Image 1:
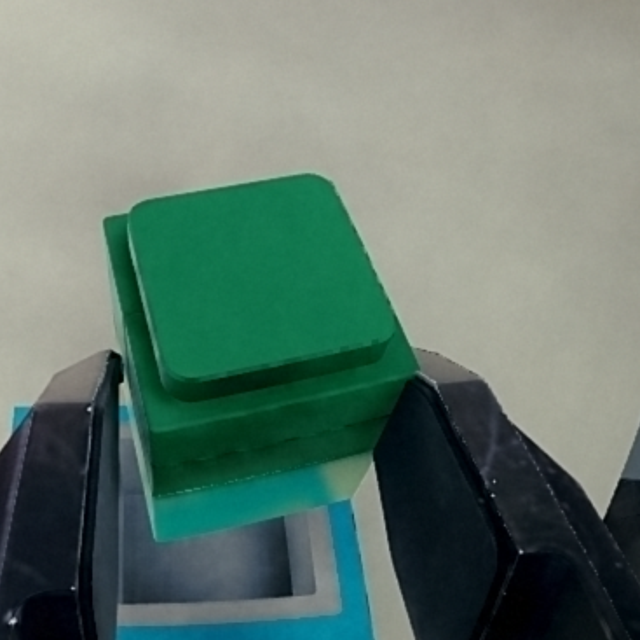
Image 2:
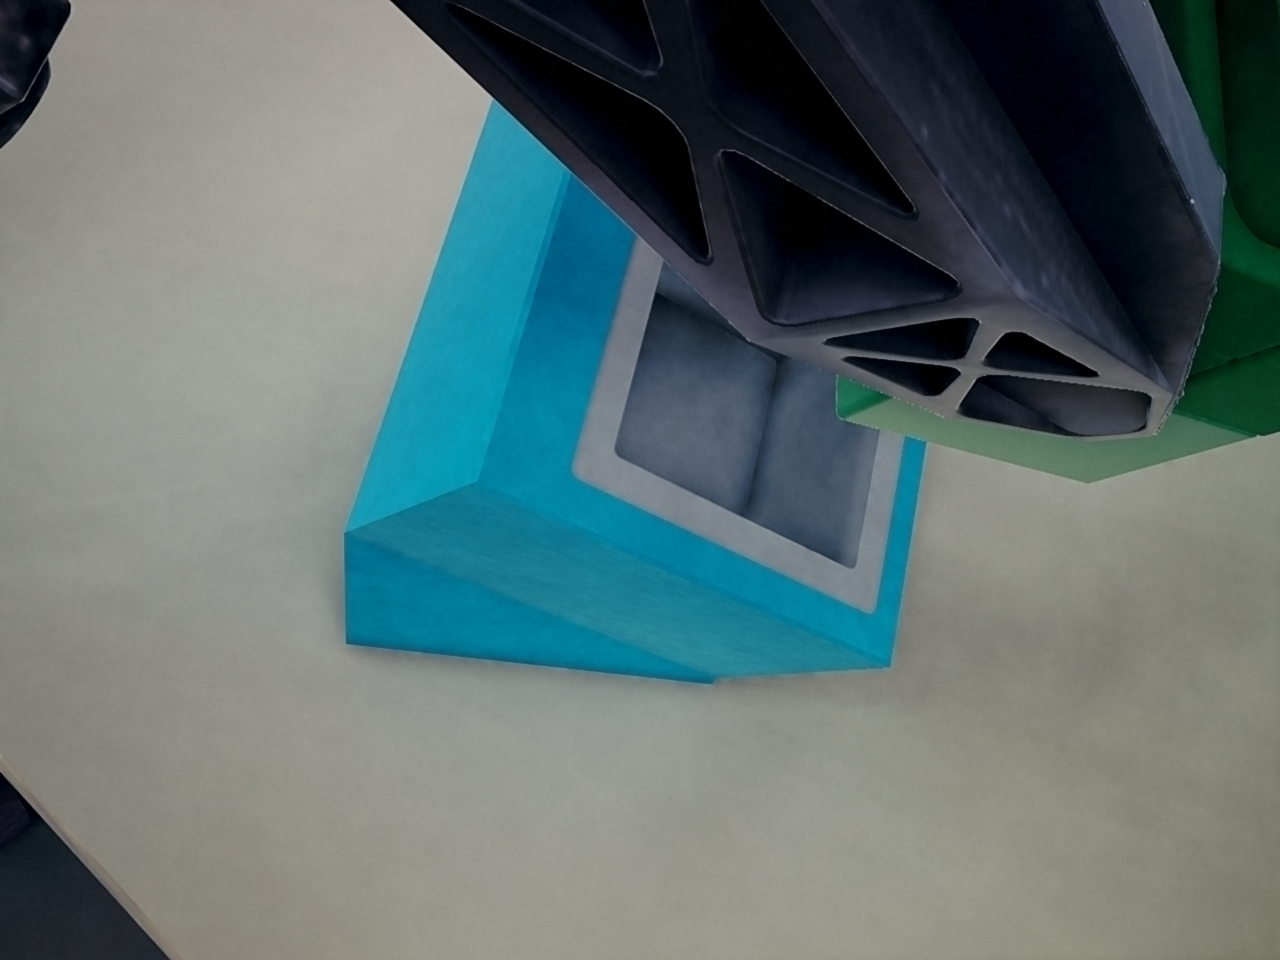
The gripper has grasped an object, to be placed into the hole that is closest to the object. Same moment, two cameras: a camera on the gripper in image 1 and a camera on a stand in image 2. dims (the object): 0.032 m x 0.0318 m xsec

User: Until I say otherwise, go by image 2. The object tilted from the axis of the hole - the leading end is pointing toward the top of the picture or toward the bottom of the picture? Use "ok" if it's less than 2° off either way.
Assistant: Down
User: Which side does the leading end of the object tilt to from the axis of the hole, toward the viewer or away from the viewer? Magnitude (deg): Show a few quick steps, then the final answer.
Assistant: If it were straight, the object would be seen about 53° from end-on
It's seen about 48° from end-on
Its tail end leans 53 - 48 = 5° toward the viewer, so its leading end points away from the viewer
Answer: Away, 5°
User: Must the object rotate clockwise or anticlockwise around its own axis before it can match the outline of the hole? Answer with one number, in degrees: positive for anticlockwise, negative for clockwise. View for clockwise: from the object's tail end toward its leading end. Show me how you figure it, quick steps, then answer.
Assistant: Across its leading end, its midline runs from [968, 160] to [970, 454]
Matched to the hole, that would run from [989, 171] to [947, 446]
So it's rolled about 10° anticlockwise
Answer: -10
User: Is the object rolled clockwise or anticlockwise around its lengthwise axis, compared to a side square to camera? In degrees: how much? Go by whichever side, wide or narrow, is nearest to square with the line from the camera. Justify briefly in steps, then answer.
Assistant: Across its leading end, its midline runs from [968, 160] to [970, 454]
Square to the camera, that would run from [897, 158] to [1041, 445]
So it's rolled about 35° clockwise
Answer: Clockwise, 35°
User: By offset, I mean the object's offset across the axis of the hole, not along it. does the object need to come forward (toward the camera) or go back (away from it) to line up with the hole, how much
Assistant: back, 2.7 mm
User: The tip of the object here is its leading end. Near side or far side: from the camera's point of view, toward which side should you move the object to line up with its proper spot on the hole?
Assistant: Far side
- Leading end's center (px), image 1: [233, 431]
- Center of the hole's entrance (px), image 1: [212, 514]
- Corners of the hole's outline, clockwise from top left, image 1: [117, 438], [294, 430], [317, 594], [115, 604]
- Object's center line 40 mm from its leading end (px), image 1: [255, 281]
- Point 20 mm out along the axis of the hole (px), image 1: [217, 463]
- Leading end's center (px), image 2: [969, 302]
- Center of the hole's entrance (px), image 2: [771, 376]
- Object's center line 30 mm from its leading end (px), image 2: [1239, 165]
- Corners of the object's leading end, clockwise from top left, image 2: [843, 111], [1081, 205], [1091, 486], [834, 418]
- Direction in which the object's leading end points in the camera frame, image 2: [-0.45, 0.22, 0.86]
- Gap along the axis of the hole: 33.4 mm
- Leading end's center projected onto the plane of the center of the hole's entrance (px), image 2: [756, 382]
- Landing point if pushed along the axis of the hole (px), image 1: [221, 522]
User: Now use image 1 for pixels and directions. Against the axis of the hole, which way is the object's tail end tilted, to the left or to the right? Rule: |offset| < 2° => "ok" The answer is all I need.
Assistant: ok
